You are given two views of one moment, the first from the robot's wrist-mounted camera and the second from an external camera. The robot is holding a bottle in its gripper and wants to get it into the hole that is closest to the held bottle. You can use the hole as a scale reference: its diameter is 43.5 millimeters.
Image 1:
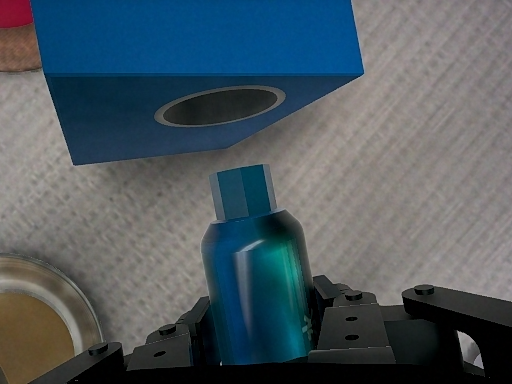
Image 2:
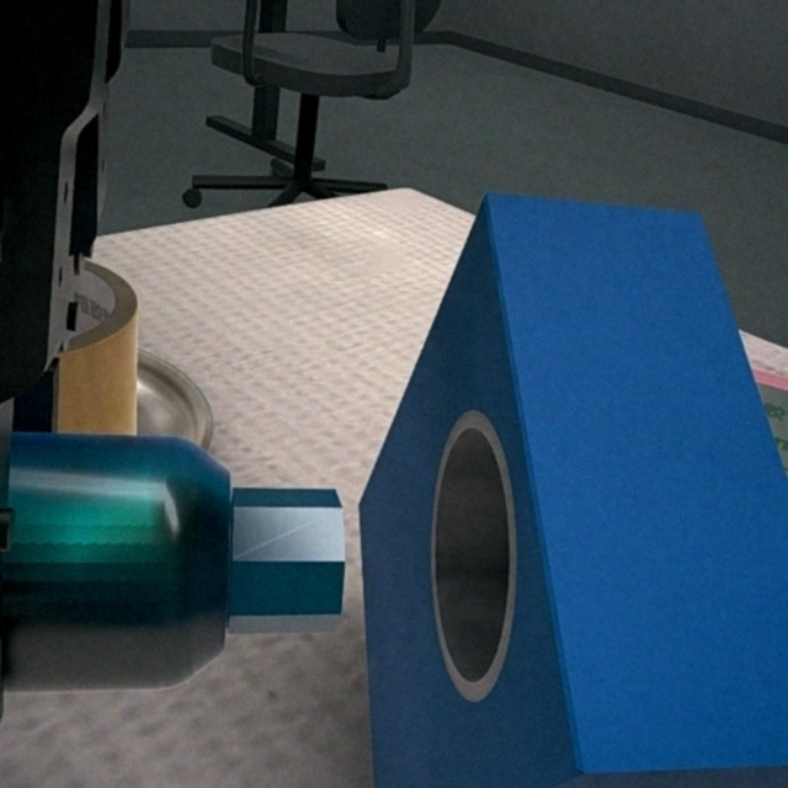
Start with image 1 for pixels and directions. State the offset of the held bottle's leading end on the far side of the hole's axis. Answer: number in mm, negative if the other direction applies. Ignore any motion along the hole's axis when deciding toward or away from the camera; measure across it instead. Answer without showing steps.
-0.2

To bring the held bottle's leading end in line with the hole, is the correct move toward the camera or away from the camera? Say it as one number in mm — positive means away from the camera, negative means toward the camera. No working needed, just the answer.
0.2

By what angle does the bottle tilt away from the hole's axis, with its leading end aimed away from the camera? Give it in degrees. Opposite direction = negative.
-0.5

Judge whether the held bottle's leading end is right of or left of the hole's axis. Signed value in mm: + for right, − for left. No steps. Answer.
2.4

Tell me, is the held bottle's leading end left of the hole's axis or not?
no

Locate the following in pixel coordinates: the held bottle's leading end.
(239, 169)

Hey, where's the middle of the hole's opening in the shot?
(221, 109)

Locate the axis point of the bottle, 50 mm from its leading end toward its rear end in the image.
(263, 298)

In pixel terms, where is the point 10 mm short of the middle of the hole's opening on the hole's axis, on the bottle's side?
(226, 135)

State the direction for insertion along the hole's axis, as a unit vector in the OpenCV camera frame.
[-0.18, -0.98, 0.00]

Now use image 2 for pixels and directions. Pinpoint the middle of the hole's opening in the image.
(467, 552)

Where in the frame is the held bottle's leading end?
(334, 559)

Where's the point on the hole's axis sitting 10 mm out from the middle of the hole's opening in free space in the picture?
(411, 551)

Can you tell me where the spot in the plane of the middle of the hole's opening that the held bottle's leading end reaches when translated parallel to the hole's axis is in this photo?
(470, 561)

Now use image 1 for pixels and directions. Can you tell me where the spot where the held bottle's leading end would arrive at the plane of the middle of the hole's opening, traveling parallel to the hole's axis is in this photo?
(227, 108)
